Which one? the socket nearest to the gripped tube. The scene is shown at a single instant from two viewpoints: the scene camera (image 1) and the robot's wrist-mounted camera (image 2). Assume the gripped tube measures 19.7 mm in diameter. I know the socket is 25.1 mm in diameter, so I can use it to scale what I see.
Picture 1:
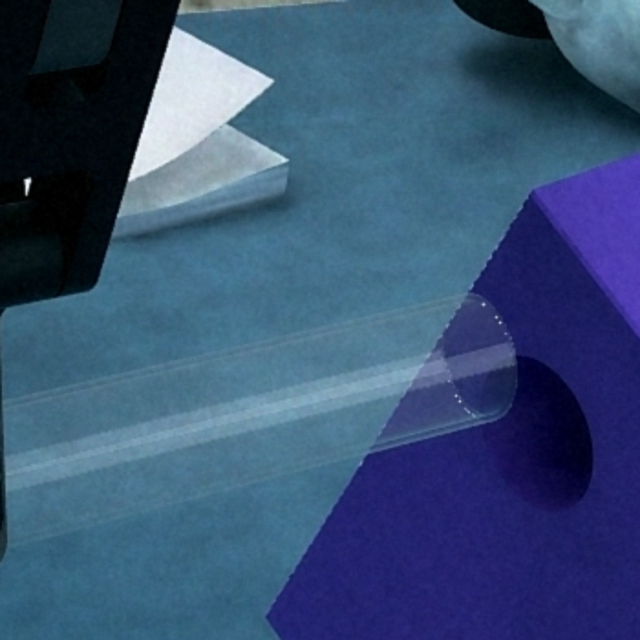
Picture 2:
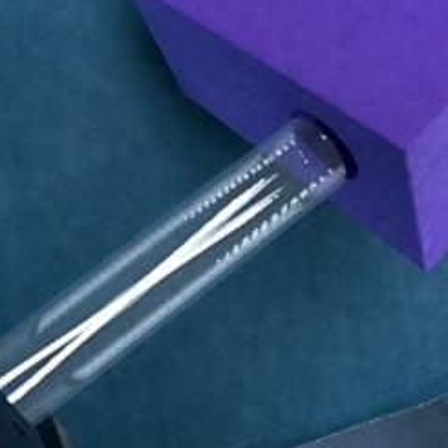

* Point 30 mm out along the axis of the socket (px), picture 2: (243, 221)
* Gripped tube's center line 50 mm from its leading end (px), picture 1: (193, 427)
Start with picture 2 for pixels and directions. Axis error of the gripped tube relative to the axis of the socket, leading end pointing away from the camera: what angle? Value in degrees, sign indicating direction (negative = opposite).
5
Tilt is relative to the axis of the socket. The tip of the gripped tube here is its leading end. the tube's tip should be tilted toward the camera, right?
yes
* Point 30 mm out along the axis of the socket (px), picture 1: (387, 494)
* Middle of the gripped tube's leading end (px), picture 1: (479, 356)
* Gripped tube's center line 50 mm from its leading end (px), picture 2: (153, 277)
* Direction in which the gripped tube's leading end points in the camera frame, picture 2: [0.74, -0.57, 0.35]
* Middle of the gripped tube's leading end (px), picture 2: (318, 151)
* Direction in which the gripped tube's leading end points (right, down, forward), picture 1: [0.81, -0.22, 0.54]
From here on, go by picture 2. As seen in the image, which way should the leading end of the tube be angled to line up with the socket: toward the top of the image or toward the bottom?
top
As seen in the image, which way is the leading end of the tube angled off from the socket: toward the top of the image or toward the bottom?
bottom
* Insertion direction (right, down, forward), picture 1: [0.74, -0.30, 0.61]
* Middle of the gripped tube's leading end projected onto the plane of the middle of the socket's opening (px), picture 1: (513, 343)
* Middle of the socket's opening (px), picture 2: (324, 144)
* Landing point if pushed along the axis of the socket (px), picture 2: (338, 132)
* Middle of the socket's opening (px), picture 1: (535, 434)
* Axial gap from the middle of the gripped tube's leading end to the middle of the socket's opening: 7.1 mm
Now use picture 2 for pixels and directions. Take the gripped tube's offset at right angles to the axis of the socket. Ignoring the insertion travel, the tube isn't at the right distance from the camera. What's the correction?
Move it farther from the camera.
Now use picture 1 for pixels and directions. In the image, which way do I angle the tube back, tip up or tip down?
Tip up
